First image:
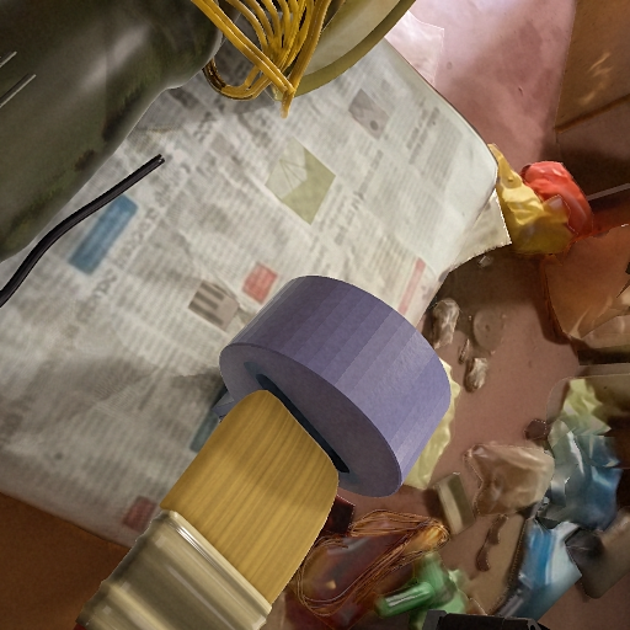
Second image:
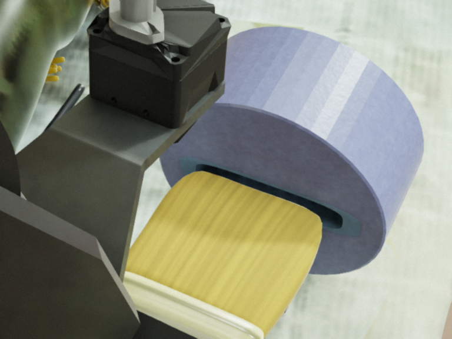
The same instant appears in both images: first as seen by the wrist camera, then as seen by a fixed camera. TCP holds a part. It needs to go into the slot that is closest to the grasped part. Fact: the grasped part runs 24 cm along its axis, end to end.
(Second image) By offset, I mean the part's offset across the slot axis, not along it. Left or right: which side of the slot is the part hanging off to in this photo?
left
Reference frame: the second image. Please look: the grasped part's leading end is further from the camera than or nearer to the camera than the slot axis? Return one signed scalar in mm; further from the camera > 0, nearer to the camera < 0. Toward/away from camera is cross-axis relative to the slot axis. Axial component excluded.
-4.8
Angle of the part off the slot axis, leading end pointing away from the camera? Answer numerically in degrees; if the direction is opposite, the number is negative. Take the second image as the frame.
7
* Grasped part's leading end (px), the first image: (304, 429)
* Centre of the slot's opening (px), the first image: (303, 425)
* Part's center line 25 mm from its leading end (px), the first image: (271, 477)
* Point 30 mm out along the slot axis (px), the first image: (259, 481)
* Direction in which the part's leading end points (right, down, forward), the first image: [0.50, -0.62, 0.61]
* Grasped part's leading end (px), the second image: (261, 192)
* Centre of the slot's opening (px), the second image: (267, 195)
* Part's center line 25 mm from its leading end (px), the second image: (231, 237)
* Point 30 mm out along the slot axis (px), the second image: (233, 256)
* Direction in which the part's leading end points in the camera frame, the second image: [0.44, -0.62, 0.65]
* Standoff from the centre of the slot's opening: 3.2 mm
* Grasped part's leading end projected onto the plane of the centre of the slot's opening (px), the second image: (265, 186)
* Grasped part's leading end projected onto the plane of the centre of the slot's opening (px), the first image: (308, 423)
